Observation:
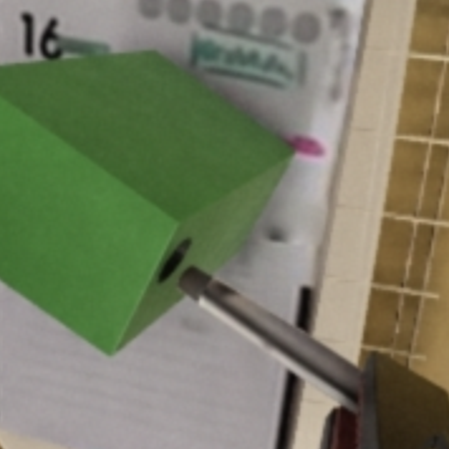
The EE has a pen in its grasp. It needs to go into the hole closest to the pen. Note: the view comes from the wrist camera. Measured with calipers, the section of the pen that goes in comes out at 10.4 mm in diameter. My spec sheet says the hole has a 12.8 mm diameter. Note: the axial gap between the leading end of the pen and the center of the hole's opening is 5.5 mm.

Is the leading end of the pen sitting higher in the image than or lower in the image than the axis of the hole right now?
Lower

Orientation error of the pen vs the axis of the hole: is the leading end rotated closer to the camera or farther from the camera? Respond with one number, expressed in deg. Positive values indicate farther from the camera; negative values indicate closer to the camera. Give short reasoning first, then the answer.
If it were straight, the pen would be seen about 79° from end-on
It's seen about 77° from end-on
Its tail end leans 79 - 77 = 2° closer to the camera, so its leading end points farther from the camera
=> 2

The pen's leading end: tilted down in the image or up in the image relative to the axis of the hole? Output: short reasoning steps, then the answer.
Leading end at x=183, y=275
30 mm back along its center line: x=281, y=340
If it were straight, that would be at x=279, y=342
The difference has a component of 3.2 px up in the image
At about 3.89 px/mm, that's 3.2 / 3.89 = 0.8 mm
Its tail end leans asin(0.8 / 30) = 2° that way, so its leading end points down in the image
=> Down

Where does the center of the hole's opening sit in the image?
x=174, y=260

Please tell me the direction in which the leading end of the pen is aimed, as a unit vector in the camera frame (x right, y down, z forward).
[-0.83, -0.55, 0.00]

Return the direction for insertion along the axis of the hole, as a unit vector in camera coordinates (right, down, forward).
[-0.82, -0.58, -0.02]

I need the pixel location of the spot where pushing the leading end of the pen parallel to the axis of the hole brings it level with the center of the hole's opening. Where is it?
x=166, y=263
